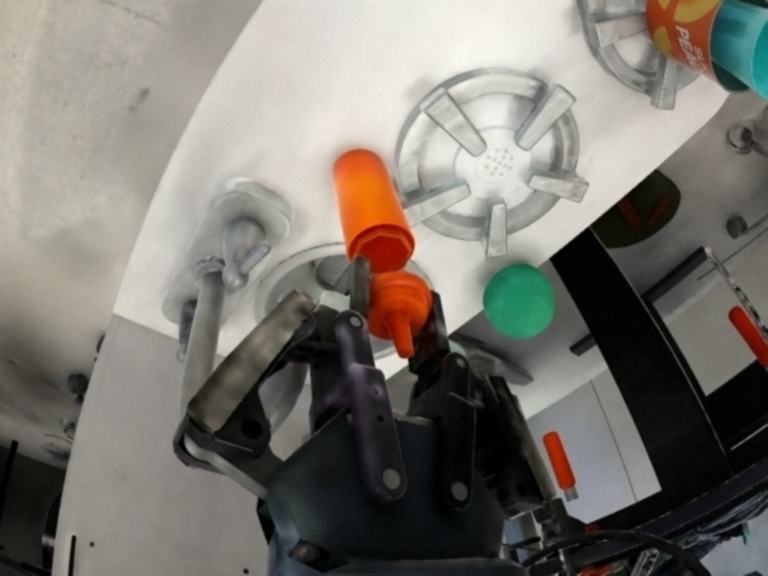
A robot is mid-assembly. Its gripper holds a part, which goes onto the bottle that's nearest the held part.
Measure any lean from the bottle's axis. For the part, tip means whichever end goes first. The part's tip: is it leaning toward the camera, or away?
away

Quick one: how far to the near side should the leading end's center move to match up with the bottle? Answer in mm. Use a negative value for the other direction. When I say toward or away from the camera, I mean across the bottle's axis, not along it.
0.5

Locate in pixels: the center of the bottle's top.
(383, 255)

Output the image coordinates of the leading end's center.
(392, 300)

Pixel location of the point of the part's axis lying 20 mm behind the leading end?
(398, 333)

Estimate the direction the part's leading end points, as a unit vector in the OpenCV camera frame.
[-0.11, -0.66, 0.74]

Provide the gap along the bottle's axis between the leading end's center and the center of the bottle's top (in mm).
29.9

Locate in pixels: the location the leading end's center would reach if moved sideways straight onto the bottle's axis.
(391, 300)

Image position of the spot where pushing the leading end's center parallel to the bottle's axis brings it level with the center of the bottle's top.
(384, 256)
